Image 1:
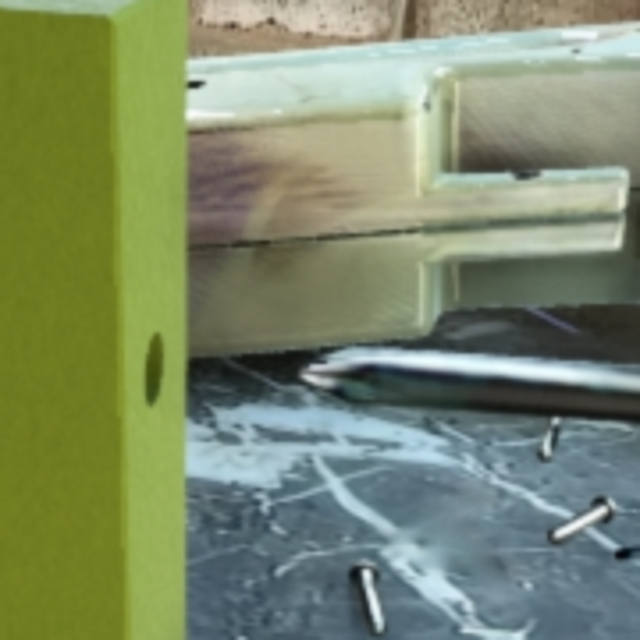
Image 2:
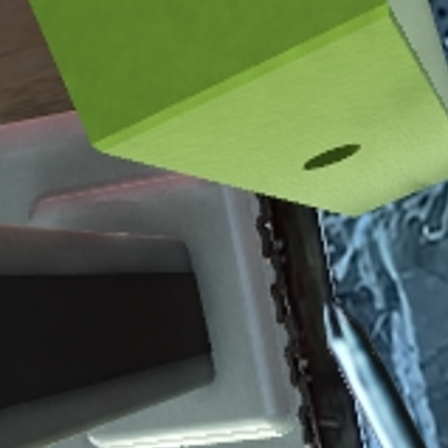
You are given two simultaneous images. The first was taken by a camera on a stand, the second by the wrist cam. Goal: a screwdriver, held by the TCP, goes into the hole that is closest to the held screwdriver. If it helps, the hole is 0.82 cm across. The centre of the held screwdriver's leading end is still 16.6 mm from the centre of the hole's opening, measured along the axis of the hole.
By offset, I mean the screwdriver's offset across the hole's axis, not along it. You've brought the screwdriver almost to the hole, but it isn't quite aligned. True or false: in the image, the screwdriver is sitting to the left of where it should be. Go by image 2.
True
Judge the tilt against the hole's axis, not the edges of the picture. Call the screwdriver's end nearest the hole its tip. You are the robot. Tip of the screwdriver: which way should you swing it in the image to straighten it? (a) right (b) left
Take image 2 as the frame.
a
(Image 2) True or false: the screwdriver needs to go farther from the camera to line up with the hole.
True
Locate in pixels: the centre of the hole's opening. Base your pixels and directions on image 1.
(154, 370)
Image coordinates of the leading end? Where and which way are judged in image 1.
(299, 371)
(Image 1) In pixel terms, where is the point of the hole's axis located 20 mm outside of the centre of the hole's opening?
(338, 389)
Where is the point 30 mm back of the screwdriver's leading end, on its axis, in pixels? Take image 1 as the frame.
(598, 392)
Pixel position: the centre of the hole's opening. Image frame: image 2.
(331, 157)
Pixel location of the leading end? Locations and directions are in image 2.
(327, 300)
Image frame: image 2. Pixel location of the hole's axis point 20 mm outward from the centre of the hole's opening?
(385, 307)
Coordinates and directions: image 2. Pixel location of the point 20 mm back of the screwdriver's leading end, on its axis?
(397, 433)
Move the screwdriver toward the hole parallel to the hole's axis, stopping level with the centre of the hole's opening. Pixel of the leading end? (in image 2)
(279, 171)
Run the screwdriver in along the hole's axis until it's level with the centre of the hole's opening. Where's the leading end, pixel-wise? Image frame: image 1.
(138, 355)
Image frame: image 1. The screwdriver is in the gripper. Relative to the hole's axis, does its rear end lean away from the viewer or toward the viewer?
away
